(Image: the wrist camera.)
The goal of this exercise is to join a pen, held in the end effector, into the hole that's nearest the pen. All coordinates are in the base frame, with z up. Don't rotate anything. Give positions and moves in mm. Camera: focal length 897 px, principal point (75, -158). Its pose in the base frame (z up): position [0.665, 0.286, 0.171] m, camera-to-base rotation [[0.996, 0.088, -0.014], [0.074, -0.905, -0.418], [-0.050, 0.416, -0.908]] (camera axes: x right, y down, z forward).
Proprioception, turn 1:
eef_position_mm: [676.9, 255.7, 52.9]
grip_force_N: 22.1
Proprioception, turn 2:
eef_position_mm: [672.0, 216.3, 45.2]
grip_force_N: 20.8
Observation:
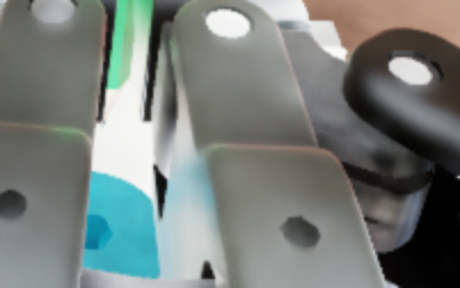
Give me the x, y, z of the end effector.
[672.0, 216.3, 45.2]
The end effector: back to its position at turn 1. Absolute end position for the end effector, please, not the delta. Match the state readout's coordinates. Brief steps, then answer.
Now at [672.0, 216.3, 45.2]
Move by [4.9, 39.4, 7.7]
x: 672.0 + 4.9 = 676.9
y: 216.3 + 39.4 = 255.7
z: 45.2 + 7.7 = 52.9
So: [676.9, 255.7, 52.9]
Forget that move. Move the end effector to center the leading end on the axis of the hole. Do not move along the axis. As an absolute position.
[671.8, 216.3, 46.9]
